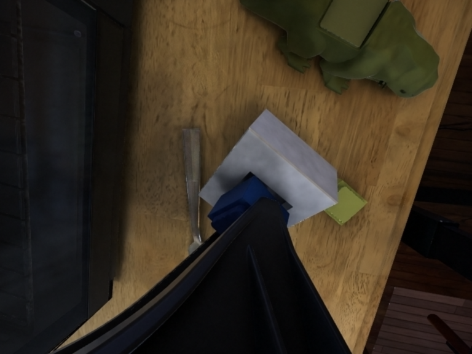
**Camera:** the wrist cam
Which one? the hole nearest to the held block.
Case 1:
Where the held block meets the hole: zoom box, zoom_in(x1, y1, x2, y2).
zoom_in(190, 130, 330, 270)
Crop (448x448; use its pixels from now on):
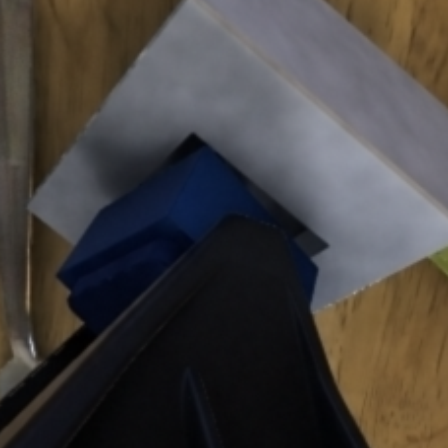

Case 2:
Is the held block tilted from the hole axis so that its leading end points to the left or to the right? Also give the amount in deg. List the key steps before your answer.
Leading end at (202, 237)
10 mm back along its center line: (186, 274)
If it were straight, that would be at (185, 273)
The difference has a component of 0.5 px to the right
At about 5.52 px/mm, that's 0.5 / 5.52 = 0.1 mm
Its rear end leans asin(0.1 / 10) = 1° that way, so its leading end points to the left
Answer: 1° left

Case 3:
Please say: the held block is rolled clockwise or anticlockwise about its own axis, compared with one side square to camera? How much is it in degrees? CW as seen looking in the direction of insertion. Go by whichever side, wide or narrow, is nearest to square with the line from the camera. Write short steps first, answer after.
Across its leading end, its midline runs from (148, 179) to (254, 291)
Square to the camera, that would run from (129, 202) to (278, 273)
So it's rolled about 30° clockwise
Answer: 30° clockwise

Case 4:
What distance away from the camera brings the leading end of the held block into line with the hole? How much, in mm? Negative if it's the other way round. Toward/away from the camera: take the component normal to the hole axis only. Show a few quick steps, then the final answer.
Leading end at (202, 237), hole at (209, 230)
Gap along the axis ≈ 2.3 mm
Pushed straight in, it lands at (206, 229)
Its miss has a component of 0.6 px further from the camera
Scale that way ≈ 3.49 px/mm
Offset = 0.6 / 3.49 = 0.2 mm
Answer: -0.2

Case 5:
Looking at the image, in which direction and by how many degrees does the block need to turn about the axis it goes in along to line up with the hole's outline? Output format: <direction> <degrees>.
counterclockwise 10
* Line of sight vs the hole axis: 46°
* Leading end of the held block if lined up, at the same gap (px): (206, 238)
